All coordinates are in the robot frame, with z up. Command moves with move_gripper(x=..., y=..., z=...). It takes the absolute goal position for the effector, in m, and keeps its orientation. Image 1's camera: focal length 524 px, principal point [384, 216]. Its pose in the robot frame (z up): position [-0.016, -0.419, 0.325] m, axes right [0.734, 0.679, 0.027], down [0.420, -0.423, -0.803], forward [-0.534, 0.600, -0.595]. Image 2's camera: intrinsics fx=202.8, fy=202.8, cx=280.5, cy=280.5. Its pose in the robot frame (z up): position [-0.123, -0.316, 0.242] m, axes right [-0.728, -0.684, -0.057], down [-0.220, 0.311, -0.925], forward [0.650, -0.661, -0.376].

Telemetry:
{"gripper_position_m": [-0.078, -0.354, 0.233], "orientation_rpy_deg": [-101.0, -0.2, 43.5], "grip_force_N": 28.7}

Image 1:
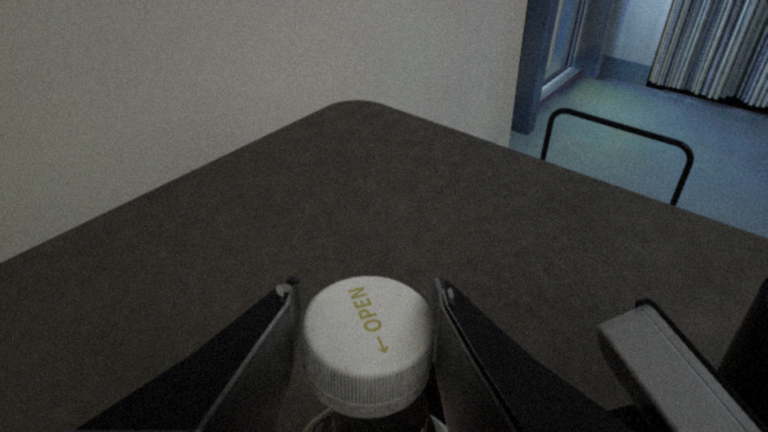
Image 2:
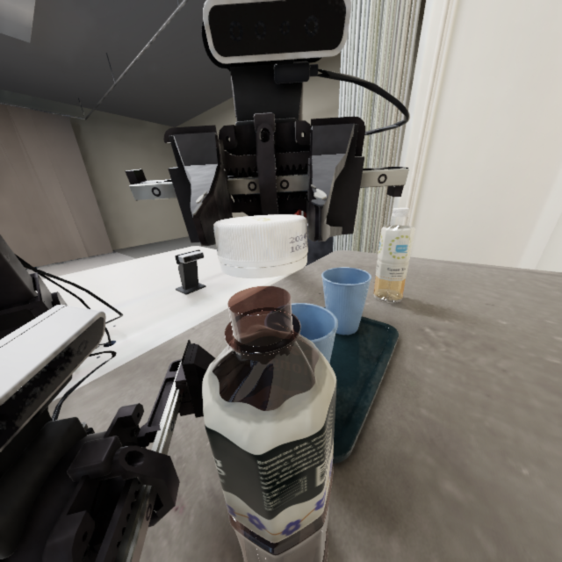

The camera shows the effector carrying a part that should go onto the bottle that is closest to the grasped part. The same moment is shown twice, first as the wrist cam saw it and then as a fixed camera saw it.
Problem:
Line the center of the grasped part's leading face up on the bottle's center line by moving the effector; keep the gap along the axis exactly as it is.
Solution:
move_gripper(x=-0.074, y=-0.353, z=0.233)
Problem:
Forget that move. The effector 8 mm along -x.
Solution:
move_gripper(x=-0.086, y=-0.354, z=0.233)
